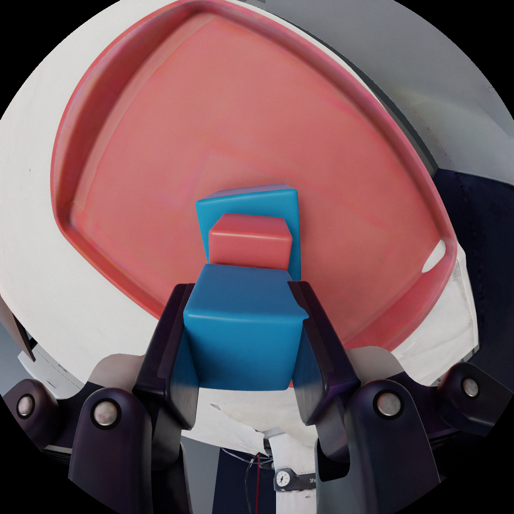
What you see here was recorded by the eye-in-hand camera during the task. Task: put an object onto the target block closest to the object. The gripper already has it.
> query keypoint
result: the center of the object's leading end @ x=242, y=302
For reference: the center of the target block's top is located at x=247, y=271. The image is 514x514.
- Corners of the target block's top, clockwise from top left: x=207, y=230, x=293, y=237, x=281, y=306, x=209, y=299
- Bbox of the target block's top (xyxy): [207, 230, 293, 306]
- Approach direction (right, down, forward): [0.03, -0.41, 0.91]
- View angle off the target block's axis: 29°
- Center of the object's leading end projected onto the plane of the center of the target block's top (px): x=243, y=295
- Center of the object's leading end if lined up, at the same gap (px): x=246, y=278
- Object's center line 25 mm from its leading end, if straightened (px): x=234, y=356
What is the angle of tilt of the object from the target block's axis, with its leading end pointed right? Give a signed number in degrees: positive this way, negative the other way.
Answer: -5
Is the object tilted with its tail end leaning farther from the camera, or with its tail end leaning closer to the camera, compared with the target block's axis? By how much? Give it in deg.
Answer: Closer, 6°
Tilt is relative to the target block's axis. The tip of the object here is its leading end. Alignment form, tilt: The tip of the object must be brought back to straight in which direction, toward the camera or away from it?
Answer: The tip must be brought back 6° toward the camera.
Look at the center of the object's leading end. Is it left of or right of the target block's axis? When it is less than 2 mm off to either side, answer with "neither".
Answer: neither
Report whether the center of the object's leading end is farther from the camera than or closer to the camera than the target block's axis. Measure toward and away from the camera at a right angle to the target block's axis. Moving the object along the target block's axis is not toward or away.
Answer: Farther
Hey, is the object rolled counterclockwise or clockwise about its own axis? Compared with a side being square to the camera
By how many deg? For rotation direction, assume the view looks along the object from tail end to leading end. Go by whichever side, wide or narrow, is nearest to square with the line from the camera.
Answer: Clockwise, 6°
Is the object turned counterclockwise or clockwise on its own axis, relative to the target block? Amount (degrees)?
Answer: Clockwise, 2°
